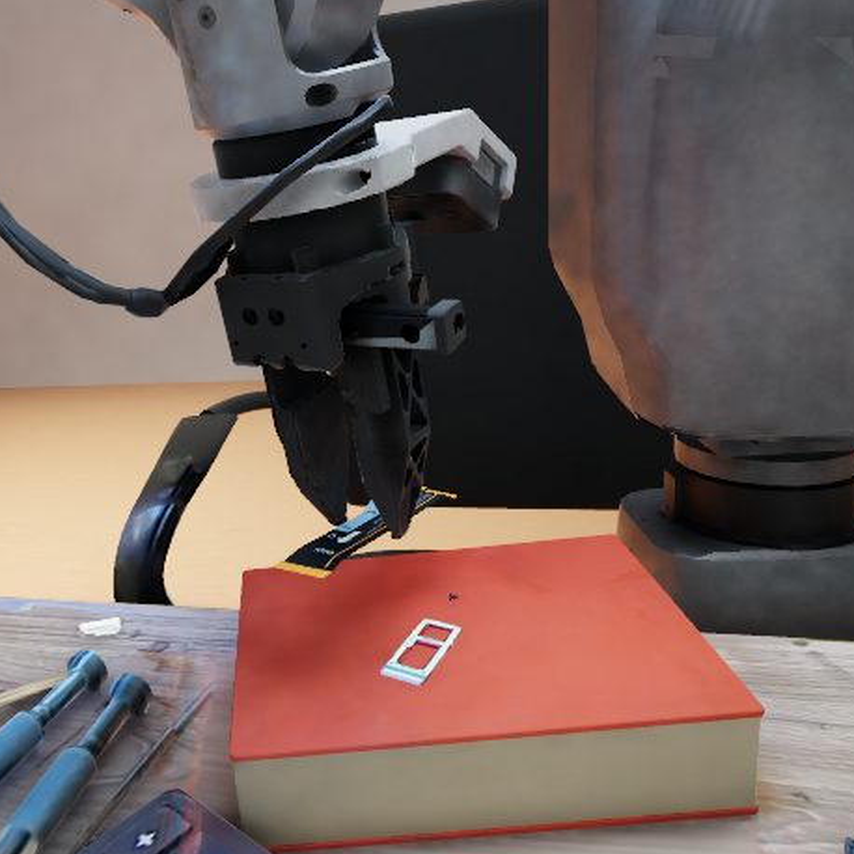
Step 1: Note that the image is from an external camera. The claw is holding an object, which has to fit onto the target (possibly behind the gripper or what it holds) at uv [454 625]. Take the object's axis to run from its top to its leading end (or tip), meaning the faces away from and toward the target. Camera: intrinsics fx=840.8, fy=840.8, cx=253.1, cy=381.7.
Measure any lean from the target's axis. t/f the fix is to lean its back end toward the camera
true
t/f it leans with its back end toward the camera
false
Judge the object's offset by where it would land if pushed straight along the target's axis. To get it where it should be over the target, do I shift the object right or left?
right
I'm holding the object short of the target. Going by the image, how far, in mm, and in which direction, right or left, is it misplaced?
26 mm, left
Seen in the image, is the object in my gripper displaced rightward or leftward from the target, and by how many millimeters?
Leftward, 26 mm
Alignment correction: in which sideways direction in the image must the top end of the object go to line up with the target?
Left
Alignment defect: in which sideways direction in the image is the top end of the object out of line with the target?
Right
